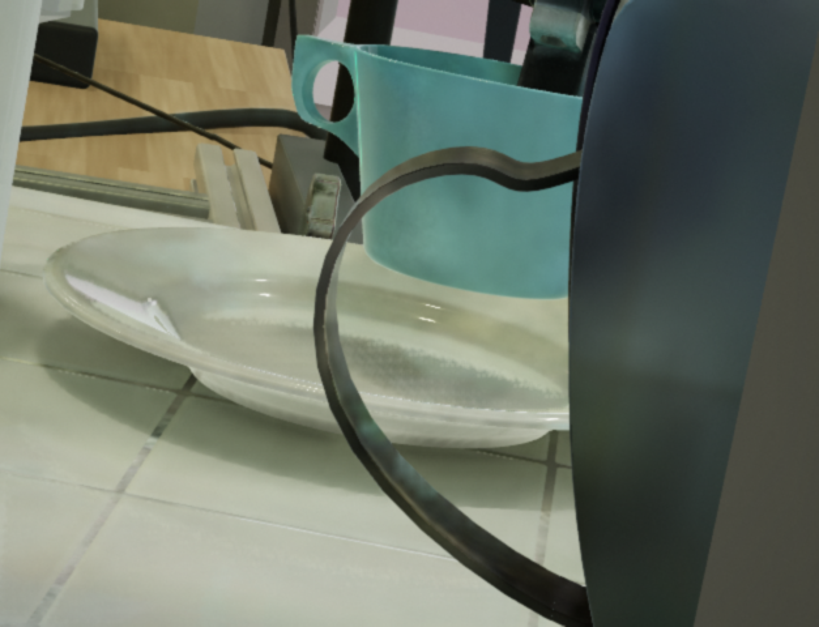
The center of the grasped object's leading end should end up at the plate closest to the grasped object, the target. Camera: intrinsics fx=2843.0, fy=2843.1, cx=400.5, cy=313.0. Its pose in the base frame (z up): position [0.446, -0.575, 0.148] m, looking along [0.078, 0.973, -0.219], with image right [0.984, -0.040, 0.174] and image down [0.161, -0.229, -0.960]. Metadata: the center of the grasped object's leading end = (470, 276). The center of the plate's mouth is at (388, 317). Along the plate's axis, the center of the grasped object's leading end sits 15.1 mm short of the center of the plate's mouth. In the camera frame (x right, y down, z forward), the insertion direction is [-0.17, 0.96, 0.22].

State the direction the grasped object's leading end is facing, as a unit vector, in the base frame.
[-0.02, -0.05, -1.00]

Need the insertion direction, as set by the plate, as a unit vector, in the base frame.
[0.00, 0.00, -1.00]

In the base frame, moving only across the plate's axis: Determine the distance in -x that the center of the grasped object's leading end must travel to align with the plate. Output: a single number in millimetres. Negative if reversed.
24

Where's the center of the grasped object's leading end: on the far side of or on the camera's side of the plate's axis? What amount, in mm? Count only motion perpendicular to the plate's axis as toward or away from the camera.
Far side, 12 mm

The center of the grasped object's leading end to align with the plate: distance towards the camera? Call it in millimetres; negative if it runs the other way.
12

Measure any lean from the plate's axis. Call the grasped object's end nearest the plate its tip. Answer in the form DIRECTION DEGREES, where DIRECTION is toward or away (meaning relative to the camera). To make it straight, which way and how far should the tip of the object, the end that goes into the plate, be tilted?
away 3

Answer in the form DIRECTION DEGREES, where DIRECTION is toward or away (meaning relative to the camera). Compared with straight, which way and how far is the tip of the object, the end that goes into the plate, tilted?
toward 3

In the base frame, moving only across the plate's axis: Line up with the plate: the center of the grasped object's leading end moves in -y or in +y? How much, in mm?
-y, 10 mm

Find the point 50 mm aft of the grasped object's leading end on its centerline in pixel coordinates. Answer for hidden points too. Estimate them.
(502, 120)

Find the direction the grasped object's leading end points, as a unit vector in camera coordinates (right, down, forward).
[-0.20, 0.97, 0.17]

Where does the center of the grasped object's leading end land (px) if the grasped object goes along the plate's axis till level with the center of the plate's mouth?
(461, 322)
